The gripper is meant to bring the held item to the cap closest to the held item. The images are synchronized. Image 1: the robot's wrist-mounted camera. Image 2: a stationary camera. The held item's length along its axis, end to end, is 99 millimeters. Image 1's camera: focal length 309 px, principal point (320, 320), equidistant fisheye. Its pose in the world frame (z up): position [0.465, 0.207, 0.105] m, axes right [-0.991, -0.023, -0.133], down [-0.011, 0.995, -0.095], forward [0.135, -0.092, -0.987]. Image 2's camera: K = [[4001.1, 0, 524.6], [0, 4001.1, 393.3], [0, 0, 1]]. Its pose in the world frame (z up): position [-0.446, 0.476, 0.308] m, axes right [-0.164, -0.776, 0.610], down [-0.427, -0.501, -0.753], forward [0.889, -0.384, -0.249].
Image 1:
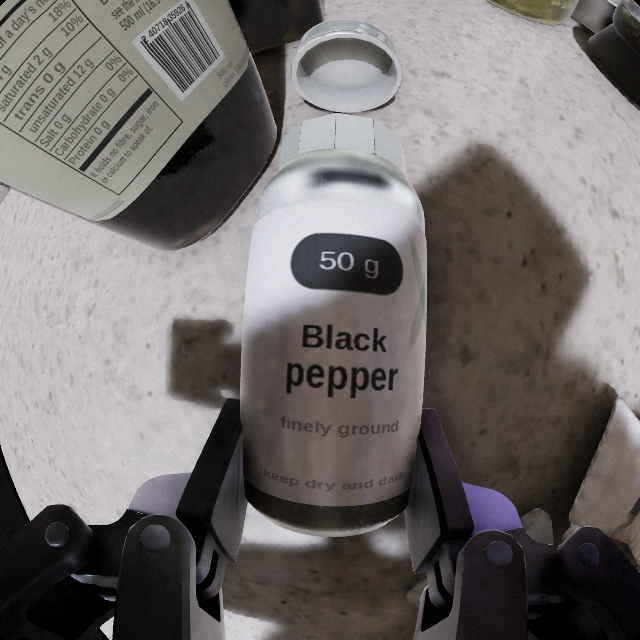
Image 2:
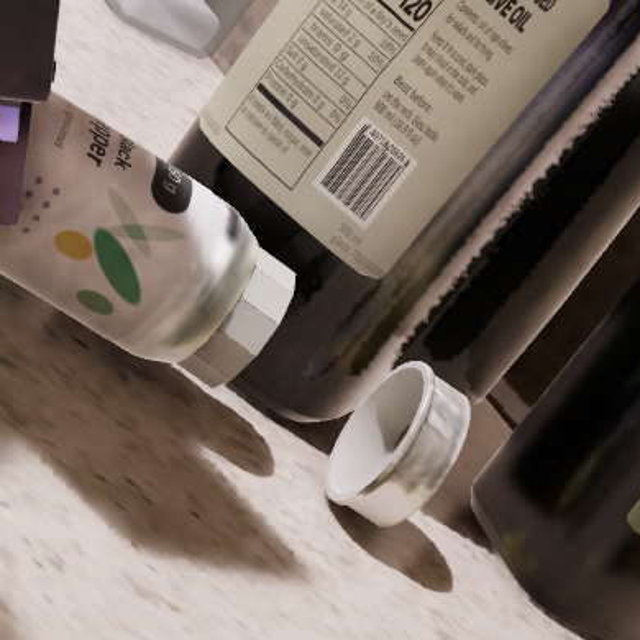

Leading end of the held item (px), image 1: (342, 156)
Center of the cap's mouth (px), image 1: (346, 76)
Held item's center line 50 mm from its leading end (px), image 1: (336, 322)
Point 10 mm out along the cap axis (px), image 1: (347, 91)
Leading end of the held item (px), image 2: (249, 327)
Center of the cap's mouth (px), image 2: (377, 430)
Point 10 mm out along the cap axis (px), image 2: (347, 409)
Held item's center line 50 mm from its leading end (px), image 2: (93, 215)
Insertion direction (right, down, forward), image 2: [0.74, 0.54, 0.40]
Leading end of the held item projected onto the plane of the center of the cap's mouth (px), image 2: (382, 421)
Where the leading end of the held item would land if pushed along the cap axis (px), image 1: (341, 72)
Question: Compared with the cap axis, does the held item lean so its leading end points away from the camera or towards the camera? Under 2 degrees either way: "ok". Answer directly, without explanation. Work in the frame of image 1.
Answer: ok
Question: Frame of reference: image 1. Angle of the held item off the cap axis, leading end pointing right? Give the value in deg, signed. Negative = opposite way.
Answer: 1.5
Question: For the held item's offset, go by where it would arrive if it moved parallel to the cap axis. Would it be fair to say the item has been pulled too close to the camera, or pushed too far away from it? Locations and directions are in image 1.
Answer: pulled
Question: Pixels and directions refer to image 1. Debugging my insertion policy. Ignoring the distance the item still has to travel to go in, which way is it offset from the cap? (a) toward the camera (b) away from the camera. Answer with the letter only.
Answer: a
